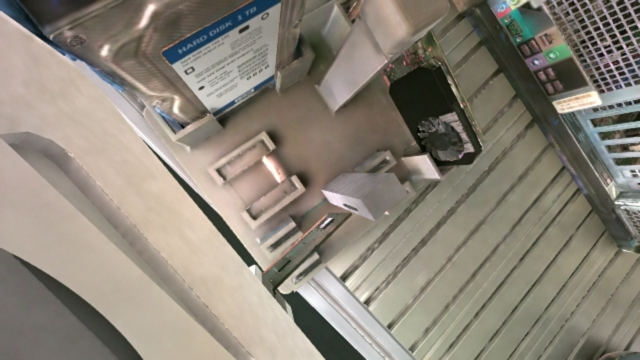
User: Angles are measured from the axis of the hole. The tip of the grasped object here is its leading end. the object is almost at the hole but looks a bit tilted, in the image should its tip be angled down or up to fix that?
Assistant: its tip should be angled down.
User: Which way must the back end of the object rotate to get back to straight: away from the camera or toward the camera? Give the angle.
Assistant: Away from the camera, 13°
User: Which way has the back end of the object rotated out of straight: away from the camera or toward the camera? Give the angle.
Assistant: Toward the camera, 13°
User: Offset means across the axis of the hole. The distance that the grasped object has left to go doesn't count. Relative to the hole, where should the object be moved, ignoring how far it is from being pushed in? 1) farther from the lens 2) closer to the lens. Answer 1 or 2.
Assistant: 1
